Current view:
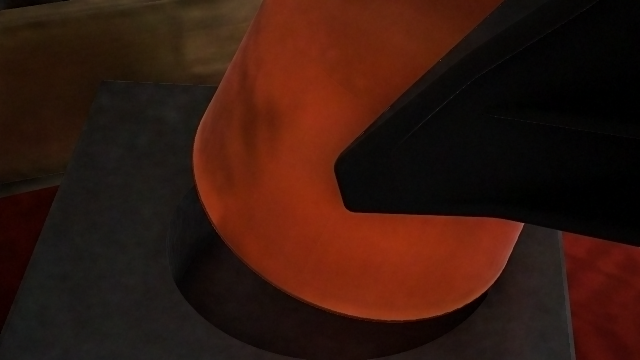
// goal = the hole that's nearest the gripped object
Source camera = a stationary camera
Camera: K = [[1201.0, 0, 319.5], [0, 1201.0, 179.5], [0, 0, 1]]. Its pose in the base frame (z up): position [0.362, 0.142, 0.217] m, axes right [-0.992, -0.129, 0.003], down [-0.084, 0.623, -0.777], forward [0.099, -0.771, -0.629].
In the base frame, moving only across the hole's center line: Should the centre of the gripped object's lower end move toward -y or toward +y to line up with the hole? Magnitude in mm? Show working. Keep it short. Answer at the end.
Move to the right ≈ -4.9 mm, along [-1.00, -0.10, 0.00]
Move away from the viewer ≈ -4.6 mm, along [0.10, -1.00, 0.00]
y: -4.9 × -0.1 + -4.6 × -1.0 = 5.1 mm
Answer: +y, 5.1 mm
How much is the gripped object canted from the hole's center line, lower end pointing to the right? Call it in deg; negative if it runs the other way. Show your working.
Lower end at [356, 183]
30 mm back along its center line: [399, 88]
If it were straight, that would be at [359, 69]
The difference has a component of 39.4 px to the right
At about 4.93 px/mm, that's 39.4 / 4.93 = 8.0 mm
Its tail end leans asin(8.0 / 30) = 15° that way, so its lower end points to the left
Answer: -15
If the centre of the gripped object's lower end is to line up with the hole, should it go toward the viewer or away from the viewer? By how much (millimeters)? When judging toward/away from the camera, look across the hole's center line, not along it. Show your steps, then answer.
Lower end at [356, 183], hole at [333, 236]
Gap along the axis ≈ 11.8 mm
Pushed straight in, it lands at [355, 224]
Its miss has a component of 13.4 px away from the viewer
Scale that way ≈ 2.95 px/mm
Offset = 13.4 / 2.95 = 4.5 mm
Answer: Toward, 4.5 mm
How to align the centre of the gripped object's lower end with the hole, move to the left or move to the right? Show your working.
Lower end at [356, 183], hole at [333, 236]
Gap along the axis ≈ 11.8 mm
Pushed straight in, it lands at [355, 224]
Its miss has a component of 21.8 px to the right
Scale that way ≈ 4.45 px/mm
Offset = 21.8 / 4.45 = 4.9 mm
Answer: Left
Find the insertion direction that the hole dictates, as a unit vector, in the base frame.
[0.00, 0.00, -1.00]
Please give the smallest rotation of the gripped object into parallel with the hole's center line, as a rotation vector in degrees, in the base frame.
[7, 16, 0]
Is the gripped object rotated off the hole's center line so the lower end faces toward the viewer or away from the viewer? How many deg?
Away, 9 degrees
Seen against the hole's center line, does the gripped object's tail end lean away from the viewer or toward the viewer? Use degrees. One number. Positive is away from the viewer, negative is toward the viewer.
-9
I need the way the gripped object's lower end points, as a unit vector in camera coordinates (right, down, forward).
[-0.27, 0.64, 0.72]
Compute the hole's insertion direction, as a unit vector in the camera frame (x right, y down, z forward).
[0.00, 0.78, 0.63]
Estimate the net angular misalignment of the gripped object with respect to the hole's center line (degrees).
18 degrees
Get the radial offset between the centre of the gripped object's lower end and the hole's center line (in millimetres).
6.7 mm
